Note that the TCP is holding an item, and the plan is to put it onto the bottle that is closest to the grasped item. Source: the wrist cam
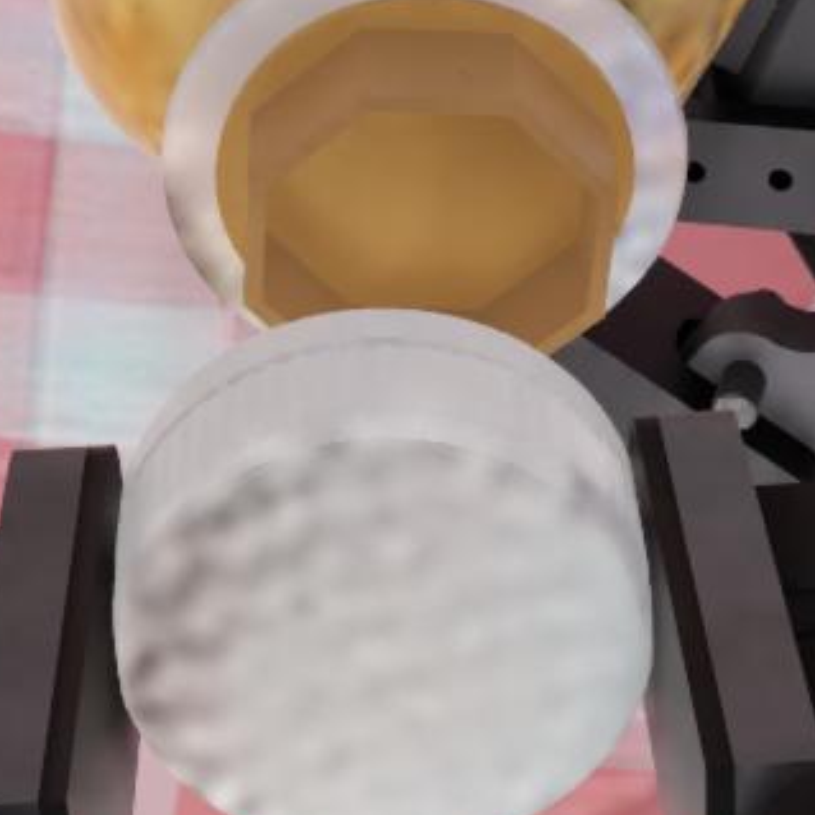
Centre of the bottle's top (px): (428, 251)

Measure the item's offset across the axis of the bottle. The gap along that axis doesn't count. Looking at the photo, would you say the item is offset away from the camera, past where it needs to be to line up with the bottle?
Yes

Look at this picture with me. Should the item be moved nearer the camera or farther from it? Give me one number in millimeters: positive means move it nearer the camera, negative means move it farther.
+1.8 mm

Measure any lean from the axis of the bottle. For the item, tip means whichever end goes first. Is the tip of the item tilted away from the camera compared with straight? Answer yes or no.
yes
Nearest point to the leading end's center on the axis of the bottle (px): (441, 507)
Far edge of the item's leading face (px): (388, 733)
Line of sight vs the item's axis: 36.2°
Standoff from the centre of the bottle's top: 29.3 mm

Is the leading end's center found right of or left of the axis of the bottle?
Left

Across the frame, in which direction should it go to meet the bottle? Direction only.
right
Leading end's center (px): (379, 528)
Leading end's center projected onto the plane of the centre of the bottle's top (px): (373, 272)
